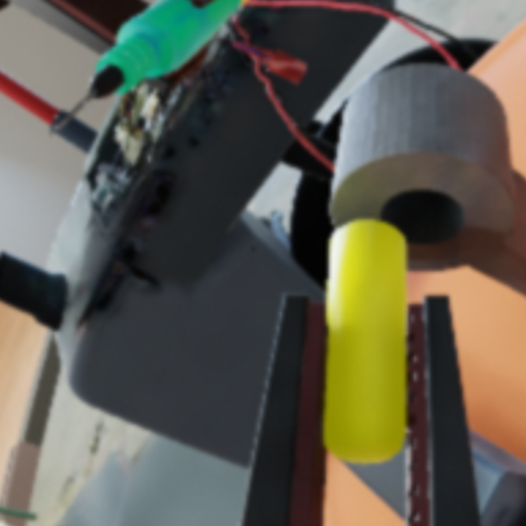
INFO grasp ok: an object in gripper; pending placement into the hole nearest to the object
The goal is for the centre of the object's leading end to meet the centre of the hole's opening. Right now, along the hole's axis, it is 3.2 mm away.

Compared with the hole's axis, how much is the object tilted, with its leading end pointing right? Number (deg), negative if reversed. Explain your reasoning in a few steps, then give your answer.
Leading end at (368, 242)
30 mm back along its center line: (365, 364)
If it were straight, that would be at (356, 363)
The difference has a component of 9.2 px right
At about 5.12 px/mm, that's 9.2 / 5.12 = 1.8 mm
Its rear end leans asin(1.8 / 30) = 3° that way, so its leading end points left
=> -3
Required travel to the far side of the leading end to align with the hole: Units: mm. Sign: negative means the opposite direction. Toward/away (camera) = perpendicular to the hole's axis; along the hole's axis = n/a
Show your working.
Leading end at (368, 242), hole at (422, 218)
Gap along the axis ≈ 3.2 mm
Pushed straight in, it lands at (369, 231)
Its miss has a component of 16.5 px to the far side
Scale that way ≈ 2.91 px/mm
Offset = 16.5 / 2.91 = 5.7 mm
=> -5.7
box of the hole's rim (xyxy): [380, 189, 465, 244]
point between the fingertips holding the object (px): (367, 344)
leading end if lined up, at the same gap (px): (422, 229)
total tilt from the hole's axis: 3°
